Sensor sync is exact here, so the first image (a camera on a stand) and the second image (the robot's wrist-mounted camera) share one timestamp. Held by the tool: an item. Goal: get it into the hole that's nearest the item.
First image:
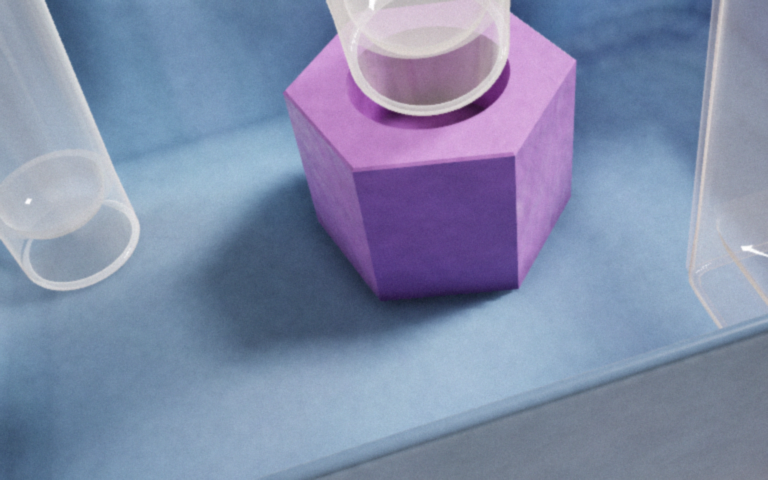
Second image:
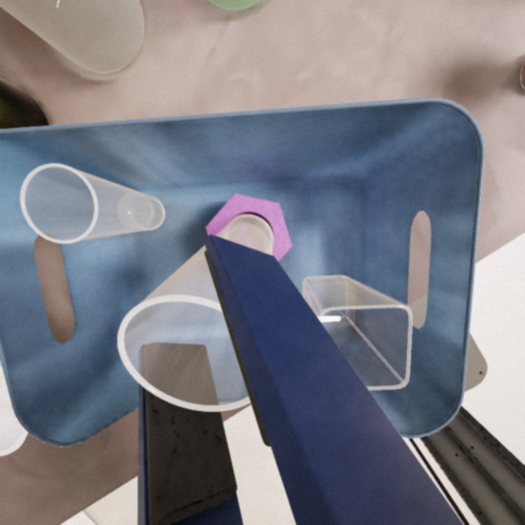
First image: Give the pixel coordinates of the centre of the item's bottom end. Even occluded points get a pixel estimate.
[428, 49]
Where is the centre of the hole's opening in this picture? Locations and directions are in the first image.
[427, 74]
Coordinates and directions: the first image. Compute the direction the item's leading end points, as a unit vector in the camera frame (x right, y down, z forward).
[0.14, 0.41, 0.90]
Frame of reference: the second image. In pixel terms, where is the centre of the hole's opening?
[248, 237]
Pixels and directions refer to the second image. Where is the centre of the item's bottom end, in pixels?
[249, 238]
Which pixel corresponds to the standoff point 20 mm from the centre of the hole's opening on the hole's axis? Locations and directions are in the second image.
[246, 238]
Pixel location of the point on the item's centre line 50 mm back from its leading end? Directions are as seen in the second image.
[233, 272]
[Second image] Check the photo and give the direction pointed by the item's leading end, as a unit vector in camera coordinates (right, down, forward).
[0.11, -0.43, 0.89]
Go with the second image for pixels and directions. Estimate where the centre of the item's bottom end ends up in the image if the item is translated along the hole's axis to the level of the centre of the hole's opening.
[249, 237]
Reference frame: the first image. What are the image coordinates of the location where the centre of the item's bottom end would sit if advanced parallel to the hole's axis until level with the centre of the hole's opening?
[430, 75]
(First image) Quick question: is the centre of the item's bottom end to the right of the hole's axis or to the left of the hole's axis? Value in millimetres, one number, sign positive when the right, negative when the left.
1
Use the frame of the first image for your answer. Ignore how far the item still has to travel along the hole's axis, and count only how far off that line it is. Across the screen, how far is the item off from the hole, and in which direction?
1 mm to the right
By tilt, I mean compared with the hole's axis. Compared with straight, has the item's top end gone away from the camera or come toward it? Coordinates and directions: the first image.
Toward
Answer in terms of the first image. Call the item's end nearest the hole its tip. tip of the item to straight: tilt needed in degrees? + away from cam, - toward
-17.1°
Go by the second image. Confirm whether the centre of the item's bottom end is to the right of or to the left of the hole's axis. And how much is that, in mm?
Right, 1 mm
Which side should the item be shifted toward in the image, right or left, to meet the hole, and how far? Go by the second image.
Left, 1 mm
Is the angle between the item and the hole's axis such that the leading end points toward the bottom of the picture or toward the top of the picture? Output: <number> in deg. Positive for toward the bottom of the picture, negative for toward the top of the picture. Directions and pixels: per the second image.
-16.5
